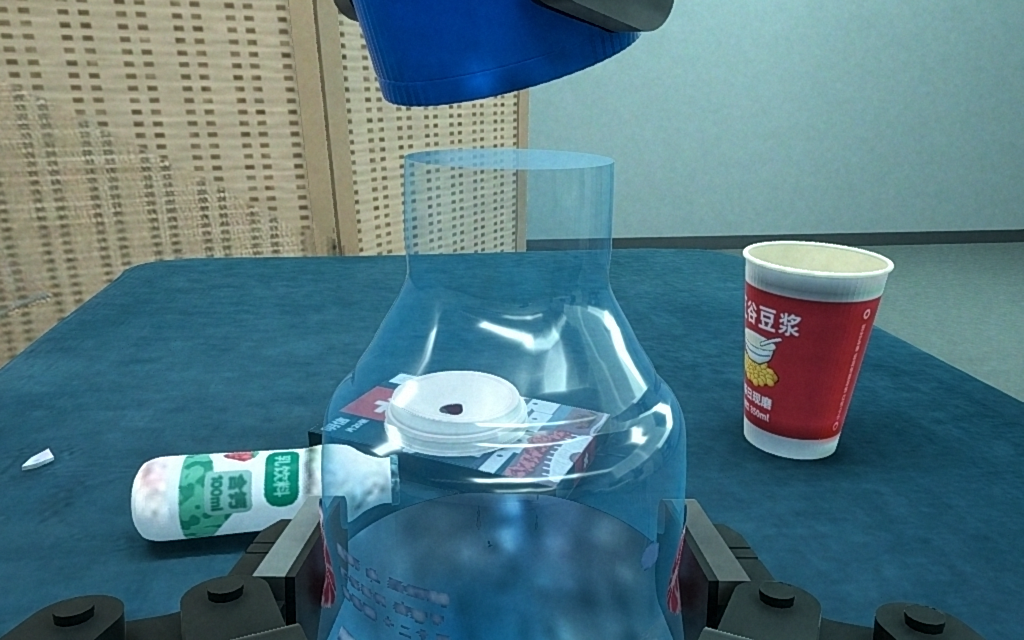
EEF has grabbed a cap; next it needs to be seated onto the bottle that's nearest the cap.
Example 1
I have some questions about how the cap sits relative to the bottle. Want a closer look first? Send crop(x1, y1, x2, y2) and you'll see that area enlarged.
crop(320, 0, 750, 430)
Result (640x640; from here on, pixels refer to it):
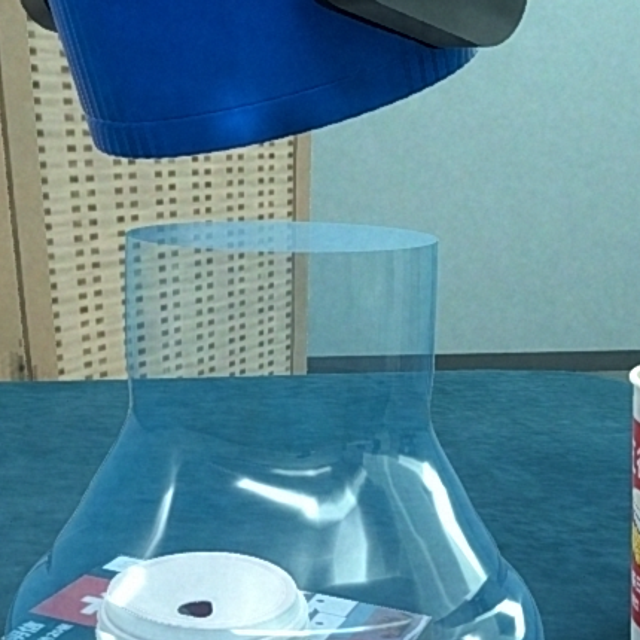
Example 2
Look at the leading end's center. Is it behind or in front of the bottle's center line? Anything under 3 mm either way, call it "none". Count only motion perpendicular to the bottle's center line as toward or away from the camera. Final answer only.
none
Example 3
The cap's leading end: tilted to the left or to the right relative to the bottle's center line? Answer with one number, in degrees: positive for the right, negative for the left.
14.5
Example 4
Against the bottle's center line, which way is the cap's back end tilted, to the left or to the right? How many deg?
14.5 deg left
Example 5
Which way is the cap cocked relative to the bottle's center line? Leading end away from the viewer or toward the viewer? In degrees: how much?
12.5 deg away
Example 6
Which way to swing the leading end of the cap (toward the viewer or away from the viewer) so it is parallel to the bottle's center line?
Toward
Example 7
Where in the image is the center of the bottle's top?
[282, 233]
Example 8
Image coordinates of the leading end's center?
[283, 90]
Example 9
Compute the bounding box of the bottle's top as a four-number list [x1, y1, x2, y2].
[125, 218, 439, 252]
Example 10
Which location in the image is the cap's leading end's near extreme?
[295, 136]
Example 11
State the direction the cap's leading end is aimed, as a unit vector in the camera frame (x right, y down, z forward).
[0.24, 0.83, 0.50]
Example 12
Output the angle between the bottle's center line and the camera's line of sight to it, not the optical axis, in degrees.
84.1
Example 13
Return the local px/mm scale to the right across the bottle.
9.3
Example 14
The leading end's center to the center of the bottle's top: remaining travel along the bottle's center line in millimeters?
14.5 mm
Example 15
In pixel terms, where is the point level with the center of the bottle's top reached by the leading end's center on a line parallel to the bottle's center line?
[281, 233]
